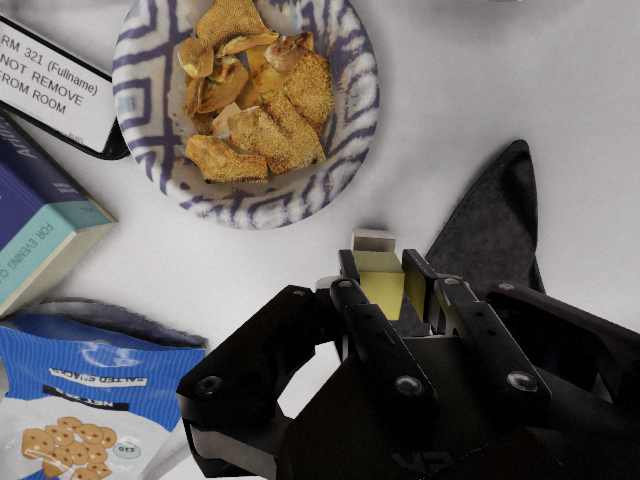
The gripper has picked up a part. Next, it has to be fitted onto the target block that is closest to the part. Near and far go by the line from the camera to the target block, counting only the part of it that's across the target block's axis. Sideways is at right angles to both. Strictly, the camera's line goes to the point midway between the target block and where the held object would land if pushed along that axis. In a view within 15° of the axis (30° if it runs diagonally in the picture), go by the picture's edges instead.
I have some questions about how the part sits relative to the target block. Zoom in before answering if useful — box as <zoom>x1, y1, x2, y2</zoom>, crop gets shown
<zoom>330, 210, 430, 310</zoom>
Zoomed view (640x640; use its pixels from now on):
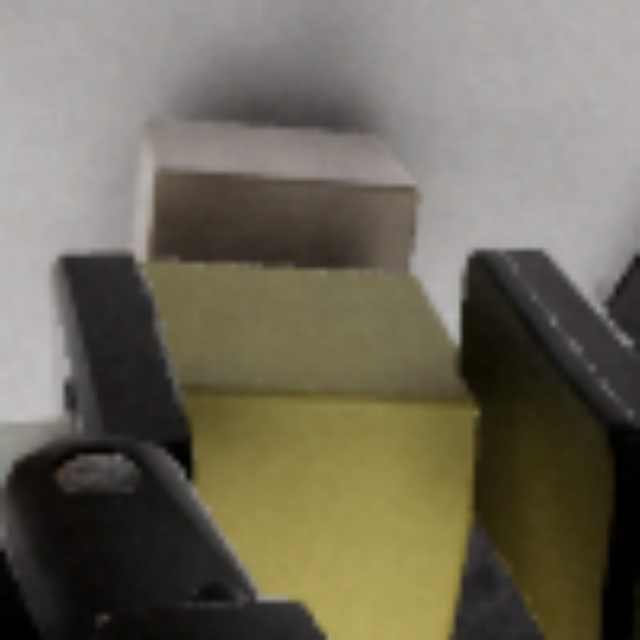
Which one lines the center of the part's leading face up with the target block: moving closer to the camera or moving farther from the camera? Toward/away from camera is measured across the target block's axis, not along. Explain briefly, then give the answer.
Leading end at (244, 404), target block at (276, 283)
Gap along the axis ≈ 12.9 mm
Pushed straight on, it lands at (229, 364)
Its miss has a component of 54.7 px farther from the camera
Scale that way ≈ 9.47 px/mm
Offset = 54.7 / 9.47 = 5.8 mm
Answer: closer
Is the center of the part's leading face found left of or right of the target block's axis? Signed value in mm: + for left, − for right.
+7.8
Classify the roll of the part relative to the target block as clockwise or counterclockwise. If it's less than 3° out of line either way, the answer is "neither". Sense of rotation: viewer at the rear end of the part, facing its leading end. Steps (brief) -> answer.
Across its leading end, its midline runs from (90, 396) to (397, 411)
Matched to the target block, that would run from (90, 395) to (397, 412)
So it's rolled about 0°
Answer: neither
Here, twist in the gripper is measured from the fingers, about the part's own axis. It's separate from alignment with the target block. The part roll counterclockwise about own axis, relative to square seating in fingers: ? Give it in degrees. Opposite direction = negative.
-6
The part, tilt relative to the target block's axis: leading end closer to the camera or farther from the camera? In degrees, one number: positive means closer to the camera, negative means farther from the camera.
+8
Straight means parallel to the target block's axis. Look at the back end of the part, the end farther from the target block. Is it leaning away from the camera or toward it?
Away
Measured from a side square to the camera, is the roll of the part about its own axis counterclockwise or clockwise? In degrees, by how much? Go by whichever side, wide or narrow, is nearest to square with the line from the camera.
clockwise, 26°
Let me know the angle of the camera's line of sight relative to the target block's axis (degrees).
17°
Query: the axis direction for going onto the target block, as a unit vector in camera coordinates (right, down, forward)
[0.02, -0.21, 0.98]
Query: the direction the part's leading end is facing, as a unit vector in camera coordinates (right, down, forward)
[-0.03, -0.34, 0.94]
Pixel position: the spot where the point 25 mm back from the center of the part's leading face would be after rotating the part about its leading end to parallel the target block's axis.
(281, 498)
